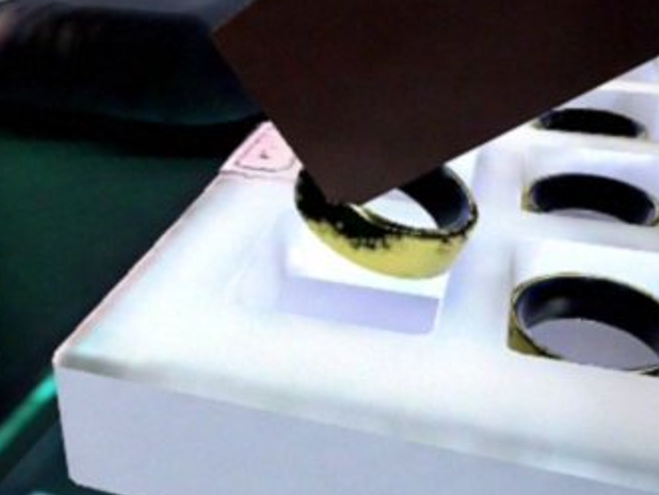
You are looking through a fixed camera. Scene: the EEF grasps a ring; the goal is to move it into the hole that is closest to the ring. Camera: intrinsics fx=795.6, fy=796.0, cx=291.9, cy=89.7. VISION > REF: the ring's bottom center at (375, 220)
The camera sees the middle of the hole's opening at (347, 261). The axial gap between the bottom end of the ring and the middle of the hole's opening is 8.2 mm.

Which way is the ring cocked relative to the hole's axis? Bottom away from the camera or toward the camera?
away
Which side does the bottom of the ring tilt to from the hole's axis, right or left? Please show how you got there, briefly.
Bottom at (375, 220)
10 mm back along its center line: (404, 159)
If it were straight, that would be at (376, 150)
The difference has a component of 28.0 px right
At about 7.86 px/mm, that's 28.0 / 7.86 = 3.6 mm
Its back end leans asin(3.6 / 10) = 21° that way, so its bottom points left
Final answer: left
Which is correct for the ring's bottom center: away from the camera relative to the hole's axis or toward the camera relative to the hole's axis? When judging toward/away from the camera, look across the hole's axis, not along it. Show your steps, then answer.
Bottom at (375, 220), hole at (347, 261)
Gap along the axis ≈ 8.2 mm
Pushed straight in, it lands at (374, 273)
Its miss has a component of 11.0 px toward the camera
Scale that way ≈ 3.91 px/mm
Offset = 11.0 / 3.91 = 2.8 mm
Final answer: toward
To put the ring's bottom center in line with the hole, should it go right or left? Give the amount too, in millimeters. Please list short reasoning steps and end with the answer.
Bottom at (375, 220), hole at (347, 261)
Gap along the axis ≈ 8.2 mm
Pushed straight in, it lands at (374, 273)
Its miss has a component of 26.4 px right
Scale that way ≈ 7.27 px/mm
Offset = 26.4 / 7.27 = 3.6 mm
Final answer: 3.6 mm left
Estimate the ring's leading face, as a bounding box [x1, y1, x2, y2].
[292, 166, 456, 283]
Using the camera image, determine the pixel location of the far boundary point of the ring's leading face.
(377, 174)
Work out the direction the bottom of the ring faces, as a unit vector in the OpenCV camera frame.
[-0.33, 0.84, 0.43]
